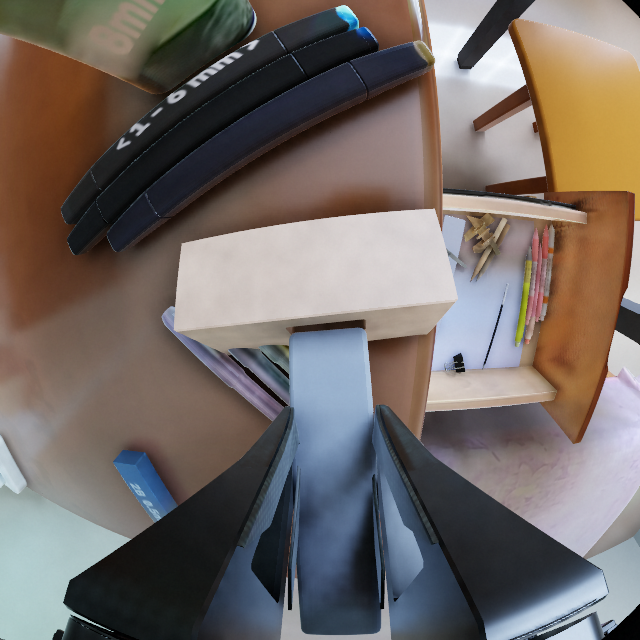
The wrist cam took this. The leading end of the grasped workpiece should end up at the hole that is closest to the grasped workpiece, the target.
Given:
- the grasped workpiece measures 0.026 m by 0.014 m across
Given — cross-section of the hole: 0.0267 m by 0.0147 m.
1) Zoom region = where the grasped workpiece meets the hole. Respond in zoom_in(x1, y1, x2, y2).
zoom_in(110, 270, 450, 610)
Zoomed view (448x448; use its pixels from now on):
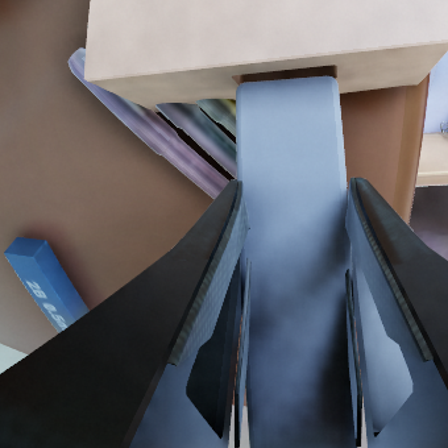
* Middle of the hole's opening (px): [286, 77]
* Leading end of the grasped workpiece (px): [287, 86]
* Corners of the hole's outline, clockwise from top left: [230, 75], [337, 64], [336, 79], [241, 88]
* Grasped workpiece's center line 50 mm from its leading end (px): [297, 279]
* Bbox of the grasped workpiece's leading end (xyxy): [235, 73, 336, 97]
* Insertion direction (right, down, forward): [-0.07, -0.96, 0.28]
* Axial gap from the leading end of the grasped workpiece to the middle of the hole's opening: 2 mm
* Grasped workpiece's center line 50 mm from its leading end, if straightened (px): [303, 276]

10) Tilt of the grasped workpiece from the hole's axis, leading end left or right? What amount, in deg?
Right, 2°

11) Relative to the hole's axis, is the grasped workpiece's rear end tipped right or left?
Left

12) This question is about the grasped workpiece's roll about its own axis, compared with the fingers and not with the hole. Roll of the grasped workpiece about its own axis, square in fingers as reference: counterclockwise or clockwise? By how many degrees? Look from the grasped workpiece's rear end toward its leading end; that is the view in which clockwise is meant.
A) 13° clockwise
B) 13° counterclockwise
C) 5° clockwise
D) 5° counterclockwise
D

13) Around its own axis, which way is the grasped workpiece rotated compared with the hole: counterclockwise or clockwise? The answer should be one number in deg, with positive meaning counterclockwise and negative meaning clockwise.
-1

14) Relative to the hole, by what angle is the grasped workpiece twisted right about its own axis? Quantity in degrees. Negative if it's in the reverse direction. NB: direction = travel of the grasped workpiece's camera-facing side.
1

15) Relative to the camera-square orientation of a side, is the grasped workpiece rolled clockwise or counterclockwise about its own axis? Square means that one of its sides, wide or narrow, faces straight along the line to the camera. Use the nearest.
Counterclockwise

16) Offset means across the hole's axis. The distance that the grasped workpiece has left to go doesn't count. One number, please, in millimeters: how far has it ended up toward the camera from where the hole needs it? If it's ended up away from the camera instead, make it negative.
-2 mm

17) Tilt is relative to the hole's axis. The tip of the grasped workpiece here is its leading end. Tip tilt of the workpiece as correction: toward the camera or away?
As correction, the tip should be tilted 6° toward the camera.

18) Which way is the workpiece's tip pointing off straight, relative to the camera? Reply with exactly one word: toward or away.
away
